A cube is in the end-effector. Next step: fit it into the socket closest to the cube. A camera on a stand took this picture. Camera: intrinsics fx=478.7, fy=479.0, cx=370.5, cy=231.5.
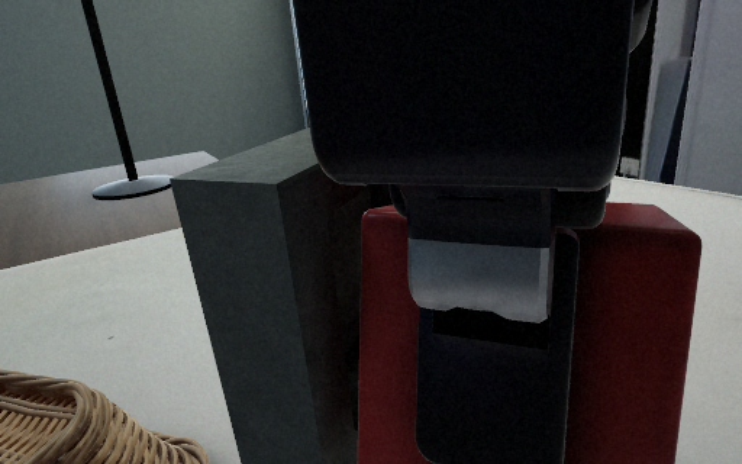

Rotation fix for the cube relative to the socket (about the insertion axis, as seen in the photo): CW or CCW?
CCW

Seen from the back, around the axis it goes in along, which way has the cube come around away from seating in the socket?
Clockwise

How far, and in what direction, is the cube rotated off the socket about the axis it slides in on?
14.7 degrees clockwise

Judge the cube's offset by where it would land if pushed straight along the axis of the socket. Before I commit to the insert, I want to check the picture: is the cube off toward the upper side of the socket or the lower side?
It's off toward the lower side in the picture.

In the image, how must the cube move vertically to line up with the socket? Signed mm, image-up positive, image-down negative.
+7 mm

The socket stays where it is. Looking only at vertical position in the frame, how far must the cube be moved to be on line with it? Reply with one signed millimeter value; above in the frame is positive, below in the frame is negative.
+7 mm

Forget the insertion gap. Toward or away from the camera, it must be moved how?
Away from the camera

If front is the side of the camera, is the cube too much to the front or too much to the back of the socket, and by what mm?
Too much to the front, 5 mm.

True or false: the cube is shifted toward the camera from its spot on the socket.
True
